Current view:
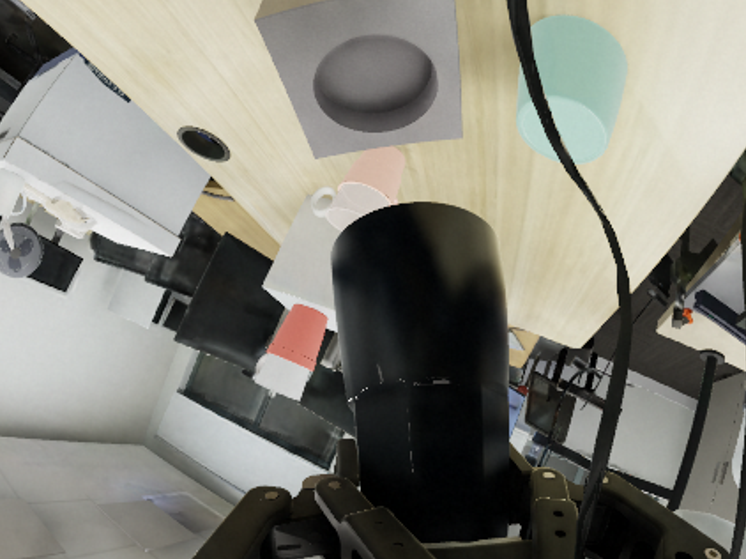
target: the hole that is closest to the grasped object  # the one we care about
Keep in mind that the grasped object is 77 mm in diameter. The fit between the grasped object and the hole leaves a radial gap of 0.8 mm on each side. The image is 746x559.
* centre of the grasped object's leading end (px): (415, 257)
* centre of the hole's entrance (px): (376, 87)
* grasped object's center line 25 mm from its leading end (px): (420, 305)
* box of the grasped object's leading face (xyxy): [330, 200, 499, 297]
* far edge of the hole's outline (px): (384, 132)
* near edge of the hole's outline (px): (366, 35)
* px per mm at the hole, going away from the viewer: 1.3
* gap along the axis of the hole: 131.2 mm
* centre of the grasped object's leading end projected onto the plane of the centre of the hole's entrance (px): (391, 98)
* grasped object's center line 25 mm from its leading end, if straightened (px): (421, 305)
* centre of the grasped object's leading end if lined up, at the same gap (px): (396, 245)
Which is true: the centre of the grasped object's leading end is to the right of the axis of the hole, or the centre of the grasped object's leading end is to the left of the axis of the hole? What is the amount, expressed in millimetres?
8.0 mm right
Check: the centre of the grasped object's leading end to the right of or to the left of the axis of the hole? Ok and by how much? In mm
8.0 mm right
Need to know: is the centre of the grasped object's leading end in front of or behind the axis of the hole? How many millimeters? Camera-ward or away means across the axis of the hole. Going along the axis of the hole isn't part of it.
10.8 mm behind
